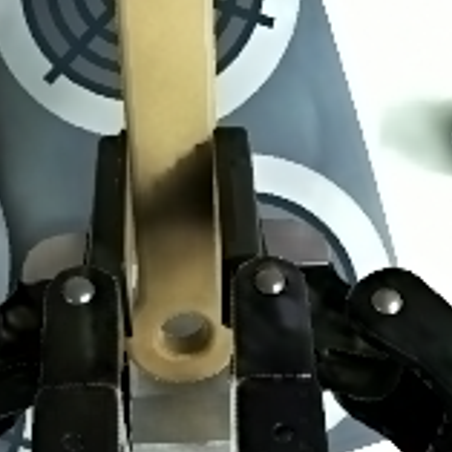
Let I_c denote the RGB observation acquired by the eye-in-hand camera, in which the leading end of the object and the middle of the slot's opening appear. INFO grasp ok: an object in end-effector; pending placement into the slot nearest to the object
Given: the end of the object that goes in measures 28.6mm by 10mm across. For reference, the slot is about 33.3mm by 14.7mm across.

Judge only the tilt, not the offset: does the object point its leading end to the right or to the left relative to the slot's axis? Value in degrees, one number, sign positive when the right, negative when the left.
1
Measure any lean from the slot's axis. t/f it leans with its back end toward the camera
false
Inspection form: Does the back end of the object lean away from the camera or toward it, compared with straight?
The back end leans 8° away from the camera.
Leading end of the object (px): (185, 373)
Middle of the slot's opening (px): (192, 372)
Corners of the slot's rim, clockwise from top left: (126, 354), (256, 349), (261, 390), (124, 396)
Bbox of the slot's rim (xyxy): [124, 349, 261, 396]
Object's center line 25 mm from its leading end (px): (179, 286)
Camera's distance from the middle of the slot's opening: 19.4 cm
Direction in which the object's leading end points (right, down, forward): [0.04, 0.92, 0.38]
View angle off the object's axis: 52°
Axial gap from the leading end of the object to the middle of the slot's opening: 0.3 cm
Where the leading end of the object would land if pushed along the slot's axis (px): (185, 380)
